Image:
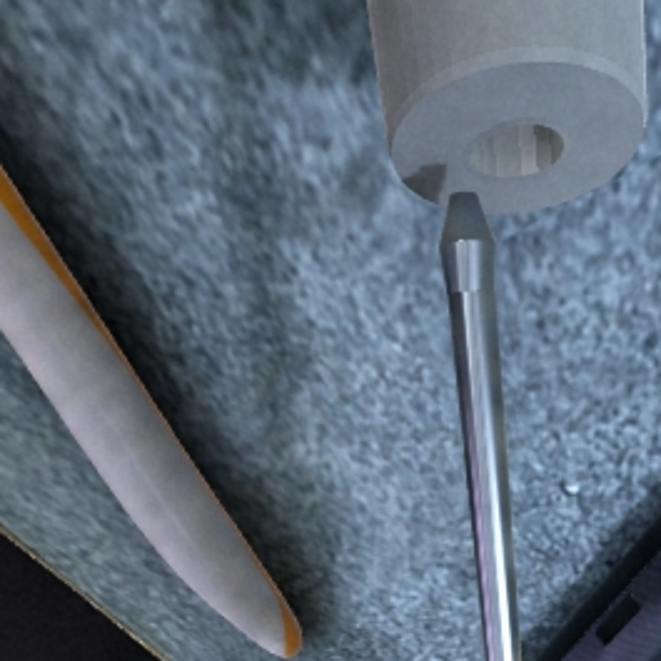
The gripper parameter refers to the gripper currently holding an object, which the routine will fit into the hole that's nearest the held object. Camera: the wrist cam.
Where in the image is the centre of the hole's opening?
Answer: [517, 153]
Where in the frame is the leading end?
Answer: [462, 194]
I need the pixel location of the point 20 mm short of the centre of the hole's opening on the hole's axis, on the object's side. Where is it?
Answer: [542, 443]
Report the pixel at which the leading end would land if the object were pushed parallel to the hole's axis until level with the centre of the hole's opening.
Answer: [457, 144]
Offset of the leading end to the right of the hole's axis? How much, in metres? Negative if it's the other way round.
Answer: -0.0043
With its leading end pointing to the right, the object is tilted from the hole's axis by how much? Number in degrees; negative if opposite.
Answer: 1
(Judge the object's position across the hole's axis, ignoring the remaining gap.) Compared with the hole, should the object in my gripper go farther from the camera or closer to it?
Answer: It should go farther from the camera.
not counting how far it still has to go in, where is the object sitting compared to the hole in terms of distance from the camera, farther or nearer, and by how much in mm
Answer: nearer, 2.0 mm
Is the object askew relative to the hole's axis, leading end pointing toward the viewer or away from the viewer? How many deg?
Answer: toward, 11°
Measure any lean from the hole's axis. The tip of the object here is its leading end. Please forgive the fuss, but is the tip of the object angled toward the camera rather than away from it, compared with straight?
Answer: Yes
